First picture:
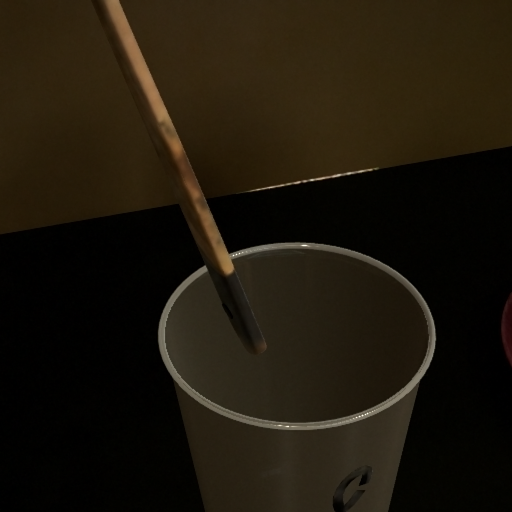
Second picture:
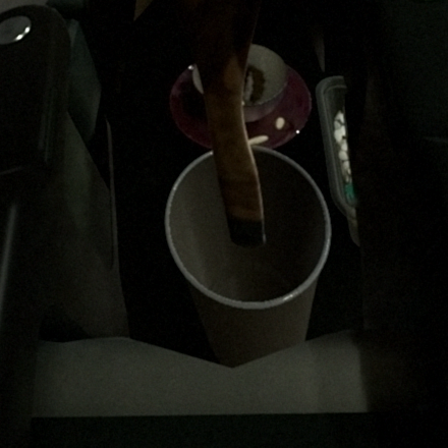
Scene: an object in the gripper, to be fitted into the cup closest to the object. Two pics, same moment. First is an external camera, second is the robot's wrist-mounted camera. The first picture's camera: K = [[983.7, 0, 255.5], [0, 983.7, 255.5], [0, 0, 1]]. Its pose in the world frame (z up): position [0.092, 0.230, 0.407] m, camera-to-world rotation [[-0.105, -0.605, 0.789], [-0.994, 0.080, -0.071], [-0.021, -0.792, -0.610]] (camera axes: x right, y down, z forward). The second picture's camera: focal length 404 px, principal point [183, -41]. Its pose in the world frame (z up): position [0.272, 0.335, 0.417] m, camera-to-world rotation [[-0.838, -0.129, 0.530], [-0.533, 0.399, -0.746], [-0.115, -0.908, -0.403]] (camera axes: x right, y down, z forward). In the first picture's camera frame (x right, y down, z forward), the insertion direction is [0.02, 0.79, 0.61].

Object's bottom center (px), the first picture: [254, 346]
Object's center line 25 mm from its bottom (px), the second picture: [248, 228]
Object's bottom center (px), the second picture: [250, 243]
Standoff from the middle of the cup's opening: 0.08 cm
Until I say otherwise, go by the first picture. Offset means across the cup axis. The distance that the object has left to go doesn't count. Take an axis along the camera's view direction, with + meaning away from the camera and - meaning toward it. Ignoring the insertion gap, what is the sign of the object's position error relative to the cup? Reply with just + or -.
-
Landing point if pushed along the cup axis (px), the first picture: [254, 348]
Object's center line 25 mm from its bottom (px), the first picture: [235, 299]
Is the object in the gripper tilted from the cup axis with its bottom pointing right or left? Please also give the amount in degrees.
13° right
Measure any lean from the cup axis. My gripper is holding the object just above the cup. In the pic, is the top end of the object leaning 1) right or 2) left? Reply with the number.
2
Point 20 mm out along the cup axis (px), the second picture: [243, 188]
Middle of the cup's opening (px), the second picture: [244, 210]
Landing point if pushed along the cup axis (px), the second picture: [250, 244]
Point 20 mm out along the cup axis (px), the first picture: [296, 280]
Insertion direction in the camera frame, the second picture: [0.12, 0.91, 0.40]
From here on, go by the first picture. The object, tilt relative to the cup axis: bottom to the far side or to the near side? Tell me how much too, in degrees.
9° to the far side
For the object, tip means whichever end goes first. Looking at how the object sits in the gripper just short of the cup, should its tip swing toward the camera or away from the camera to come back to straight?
Its tip should swing 9° toward the camera.
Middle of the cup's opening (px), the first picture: [296, 324]
